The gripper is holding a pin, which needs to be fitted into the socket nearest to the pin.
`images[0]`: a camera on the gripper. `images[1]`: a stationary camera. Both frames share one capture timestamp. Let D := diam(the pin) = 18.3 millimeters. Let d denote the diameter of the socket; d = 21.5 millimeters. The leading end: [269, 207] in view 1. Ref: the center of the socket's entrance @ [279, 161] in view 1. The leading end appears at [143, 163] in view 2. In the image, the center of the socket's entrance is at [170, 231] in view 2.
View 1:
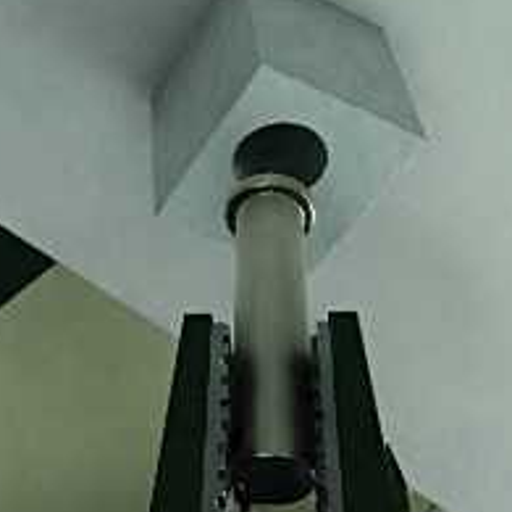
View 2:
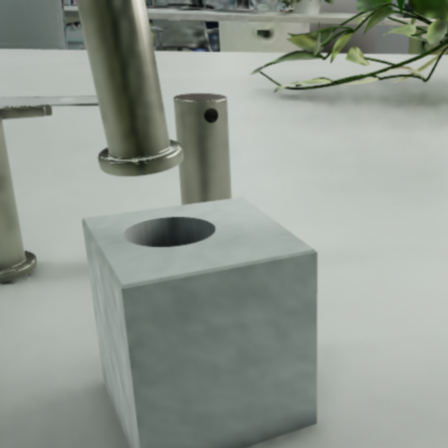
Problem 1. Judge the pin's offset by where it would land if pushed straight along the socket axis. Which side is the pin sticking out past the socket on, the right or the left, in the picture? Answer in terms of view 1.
left

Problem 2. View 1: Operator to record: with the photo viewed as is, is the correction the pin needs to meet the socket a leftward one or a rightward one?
Rightward

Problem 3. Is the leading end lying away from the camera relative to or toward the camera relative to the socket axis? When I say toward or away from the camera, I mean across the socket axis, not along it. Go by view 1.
toward

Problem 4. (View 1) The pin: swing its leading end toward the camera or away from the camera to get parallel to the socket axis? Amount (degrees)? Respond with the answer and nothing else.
toward, 1.8 degrees

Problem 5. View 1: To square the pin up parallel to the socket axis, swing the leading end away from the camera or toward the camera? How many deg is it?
toward, 1.8 degrees
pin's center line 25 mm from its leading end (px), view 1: [270, 295]
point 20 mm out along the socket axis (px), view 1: [292, 222]
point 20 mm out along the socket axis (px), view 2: [163, 150]
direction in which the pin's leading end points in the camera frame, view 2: [0.02, 0.90, 0.43]
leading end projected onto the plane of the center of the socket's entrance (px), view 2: [149, 234]
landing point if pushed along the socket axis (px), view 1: [260, 154]

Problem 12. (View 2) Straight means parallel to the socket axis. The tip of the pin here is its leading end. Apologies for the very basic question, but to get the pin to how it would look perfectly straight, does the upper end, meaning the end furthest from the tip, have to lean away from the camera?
Yes
